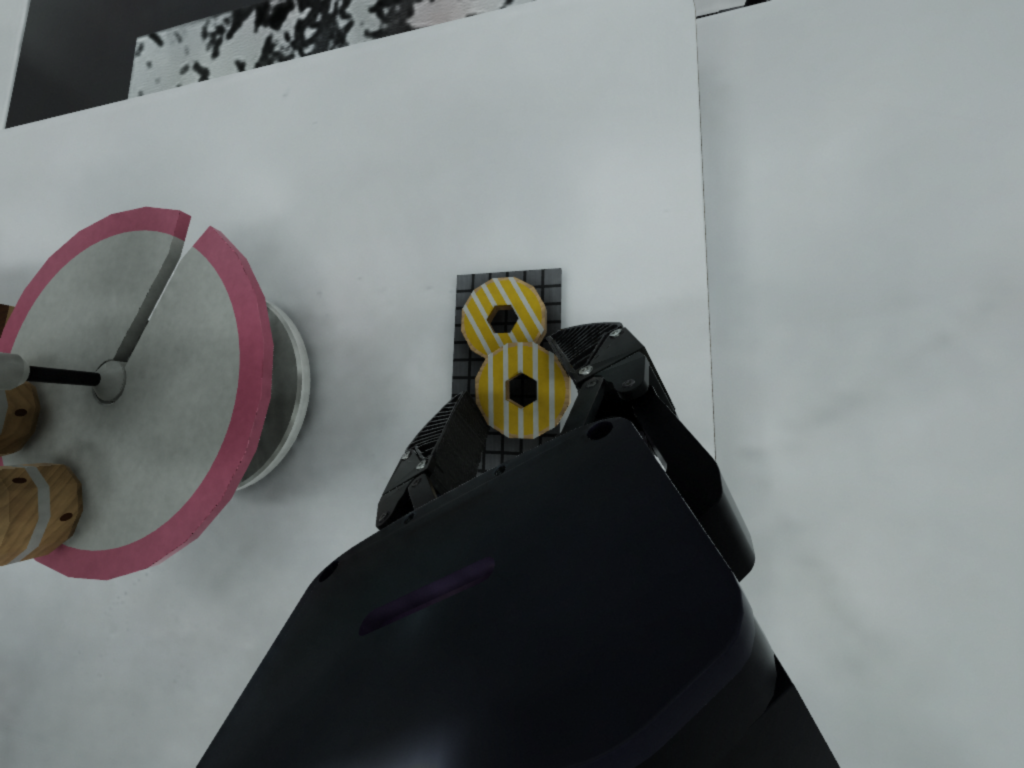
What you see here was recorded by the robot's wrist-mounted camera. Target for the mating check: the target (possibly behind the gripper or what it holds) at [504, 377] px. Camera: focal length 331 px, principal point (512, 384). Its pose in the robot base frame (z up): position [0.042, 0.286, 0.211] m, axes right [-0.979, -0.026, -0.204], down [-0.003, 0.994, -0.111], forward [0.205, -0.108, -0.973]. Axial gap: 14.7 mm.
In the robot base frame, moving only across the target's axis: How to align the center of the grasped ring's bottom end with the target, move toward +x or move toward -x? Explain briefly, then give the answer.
Move to the right ≈ -15.7 mm, along [-1.00, -0.03, 0.00]
Move toward the bottom of the picture ≈ -9.7 mm, along [-0.03, 1.00, 0.00]
x: -15.7 × -1.0 + -9.7 × -0.03 = 16.0 mm
So: +x
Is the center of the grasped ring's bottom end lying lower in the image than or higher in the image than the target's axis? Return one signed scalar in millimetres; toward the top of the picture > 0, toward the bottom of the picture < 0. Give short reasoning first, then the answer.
Leading end at (524, 389), target at (504, 377)
Gap along the axis ≈ 14.7 mm
Pushed straight on, it lands at (528, 392)
Its miss has a component of 14.9 px toward the bottom of the picture
Scale that way ≈ 1.55 px/mm
Offset = 14.9 / 1.55 = 9.6 mm
So: -9.6
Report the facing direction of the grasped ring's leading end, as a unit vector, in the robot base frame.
[-0.04, -0.13, -0.99]
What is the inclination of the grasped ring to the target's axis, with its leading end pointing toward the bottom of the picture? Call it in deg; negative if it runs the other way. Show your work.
Leading end at (524, 389)
10 mm back along its center line: (520, 390)
If it were straight, that would be at (521, 388)
The difference has a component of 2.3 px toward the bottom of the picture
At about 1.77 px/mm, that's 2.3 / 1.77 = 1.3 mm
Its tail end leans asin(1.3 / 10) = 7° that way, so its leading end points toward the top of the picture
So: -7
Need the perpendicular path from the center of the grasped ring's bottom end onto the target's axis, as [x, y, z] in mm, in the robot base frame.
[16.0, -9.2, 0.0]
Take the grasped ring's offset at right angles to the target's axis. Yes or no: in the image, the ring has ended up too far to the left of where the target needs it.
No
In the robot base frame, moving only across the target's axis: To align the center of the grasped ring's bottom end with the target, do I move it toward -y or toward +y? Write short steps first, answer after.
Move to the right ≈ -15.7 mm, along [-1.00, -0.03, 0.00]
Move toward the bottom of the picture ≈ -9.7 mm, along [-0.03, 1.00, 0.00]
y: -15.7 × -0.03 + -9.7 × 1.0 = -9.2 mm
So: -y
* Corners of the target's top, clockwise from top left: (456, 274), (561, 267), (559, 496), (446, 488)
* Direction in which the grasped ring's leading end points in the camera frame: [0.24, -0.02, 0.97]
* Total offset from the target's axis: 18.5 mm
